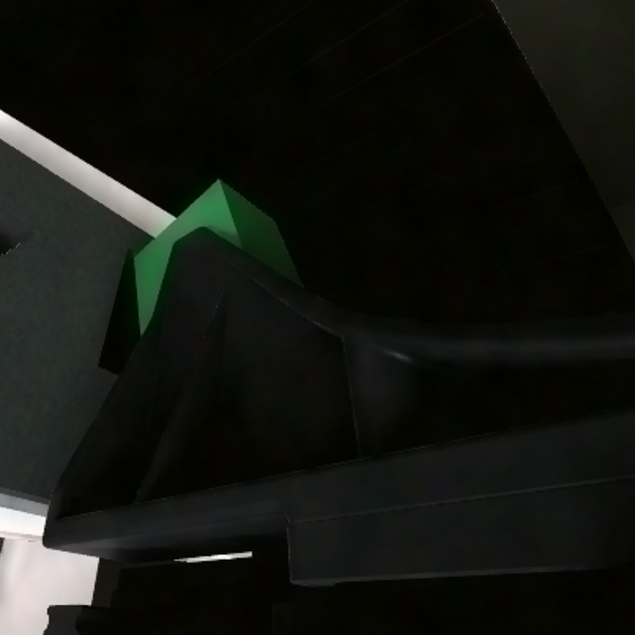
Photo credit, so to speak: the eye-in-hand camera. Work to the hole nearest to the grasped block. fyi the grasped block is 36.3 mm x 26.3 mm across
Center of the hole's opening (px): (150, 321)
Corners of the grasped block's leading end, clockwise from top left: (133, 257), (192, 291), (210, 380), (141, 349)
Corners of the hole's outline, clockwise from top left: (128, 247), (192, 286), (174, 399), (97, 366)
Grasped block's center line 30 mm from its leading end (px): (240, 257)
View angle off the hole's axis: 43 deg
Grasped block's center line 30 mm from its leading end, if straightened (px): (244, 291)
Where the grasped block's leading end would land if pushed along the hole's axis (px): (151, 322)

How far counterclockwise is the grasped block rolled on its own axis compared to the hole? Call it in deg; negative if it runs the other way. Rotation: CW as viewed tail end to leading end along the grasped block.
0

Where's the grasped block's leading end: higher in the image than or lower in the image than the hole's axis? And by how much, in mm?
Lower, 0.3 mm

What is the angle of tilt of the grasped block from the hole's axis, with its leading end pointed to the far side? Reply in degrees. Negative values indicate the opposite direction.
-13

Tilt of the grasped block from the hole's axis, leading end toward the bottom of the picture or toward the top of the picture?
Down

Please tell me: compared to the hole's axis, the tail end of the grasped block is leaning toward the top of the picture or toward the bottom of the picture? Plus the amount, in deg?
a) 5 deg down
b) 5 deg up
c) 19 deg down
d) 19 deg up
d

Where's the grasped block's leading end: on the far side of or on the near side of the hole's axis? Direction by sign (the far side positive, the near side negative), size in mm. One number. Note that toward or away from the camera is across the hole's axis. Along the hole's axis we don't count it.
0.1
